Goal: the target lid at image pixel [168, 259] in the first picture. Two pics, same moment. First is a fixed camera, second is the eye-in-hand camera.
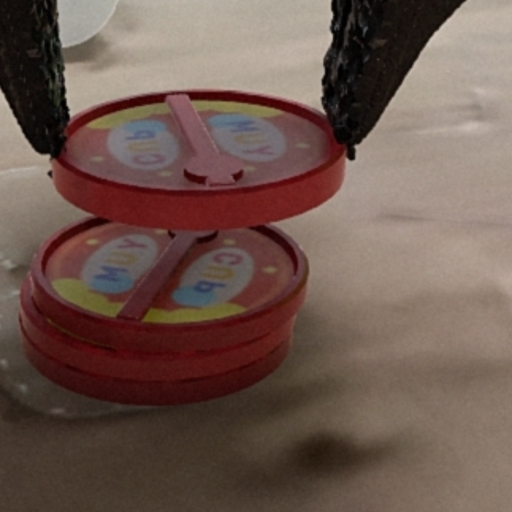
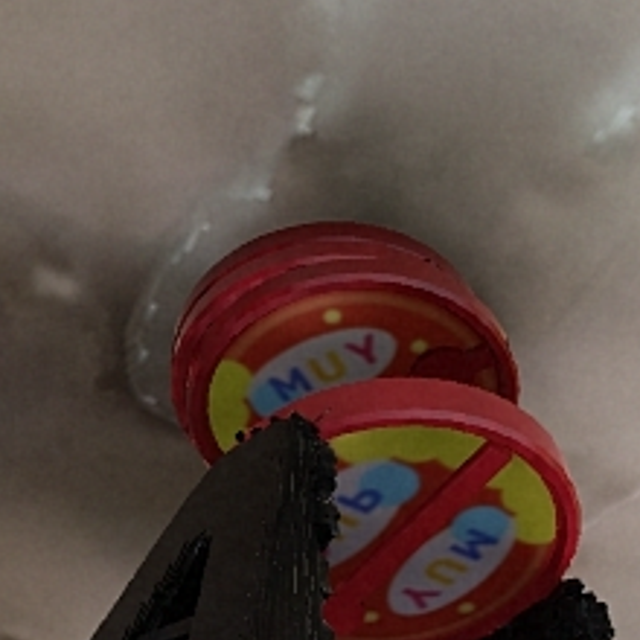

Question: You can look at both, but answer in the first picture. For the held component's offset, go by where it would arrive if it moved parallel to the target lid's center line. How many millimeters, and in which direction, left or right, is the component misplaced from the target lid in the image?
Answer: 4.9 mm, right
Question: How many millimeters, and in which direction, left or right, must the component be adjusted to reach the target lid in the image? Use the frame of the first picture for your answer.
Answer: 4.9 mm, left
